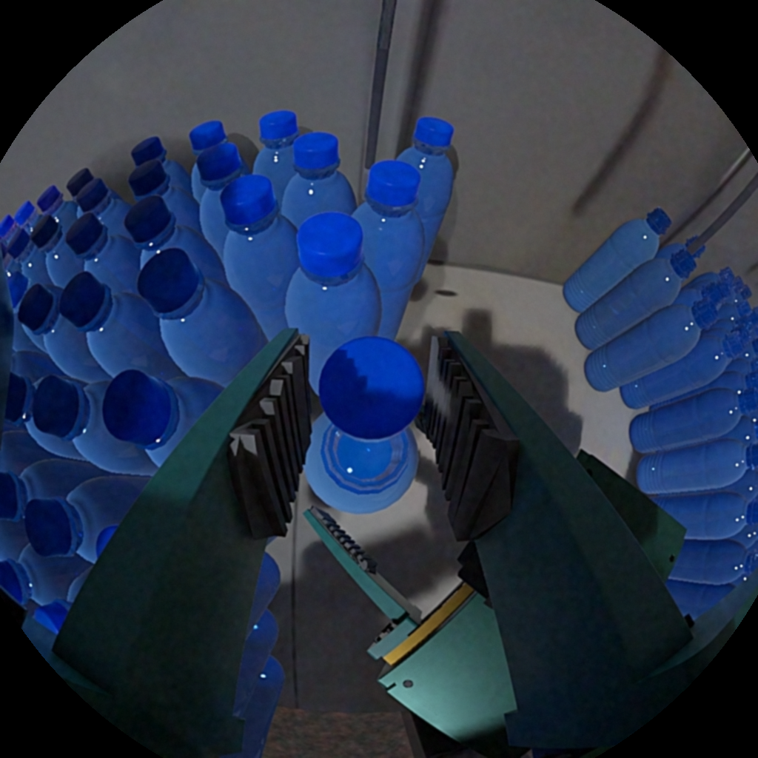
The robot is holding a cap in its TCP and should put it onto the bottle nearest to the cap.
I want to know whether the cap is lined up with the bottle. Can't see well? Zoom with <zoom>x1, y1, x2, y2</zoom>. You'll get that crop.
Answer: <zoom>220, 220, 510, 510</zoom>
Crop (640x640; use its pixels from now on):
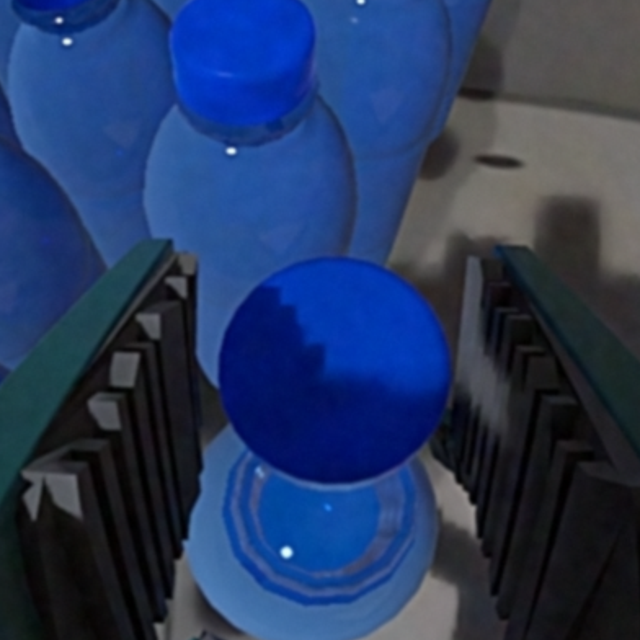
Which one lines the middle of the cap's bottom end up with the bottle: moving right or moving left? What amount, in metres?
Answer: 0.0006 m left
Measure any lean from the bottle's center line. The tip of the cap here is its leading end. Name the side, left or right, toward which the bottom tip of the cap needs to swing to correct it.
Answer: left
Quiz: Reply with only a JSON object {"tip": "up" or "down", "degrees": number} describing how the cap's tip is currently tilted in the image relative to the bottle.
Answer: {"tip": "up", "degrees": 4}
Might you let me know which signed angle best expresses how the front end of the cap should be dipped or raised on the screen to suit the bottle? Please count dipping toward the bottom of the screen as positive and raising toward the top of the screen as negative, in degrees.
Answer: +4°
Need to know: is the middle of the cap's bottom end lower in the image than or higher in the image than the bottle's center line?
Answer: Higher
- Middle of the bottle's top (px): [328, 499]
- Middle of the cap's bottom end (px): [334, 385]
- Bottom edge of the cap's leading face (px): [333, 492]
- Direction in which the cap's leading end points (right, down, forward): [-0.03, 0.23, 0.97]
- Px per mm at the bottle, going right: 7.4
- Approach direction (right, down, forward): [-0.10, 0.30, 0.95]
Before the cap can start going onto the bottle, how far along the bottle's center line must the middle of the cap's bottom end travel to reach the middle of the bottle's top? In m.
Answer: Hard to tell when looking along the axis: about 0.0000 to 0.0060 m. A look from the side would help.
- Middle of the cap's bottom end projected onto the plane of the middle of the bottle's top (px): [332, 389]
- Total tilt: 6°
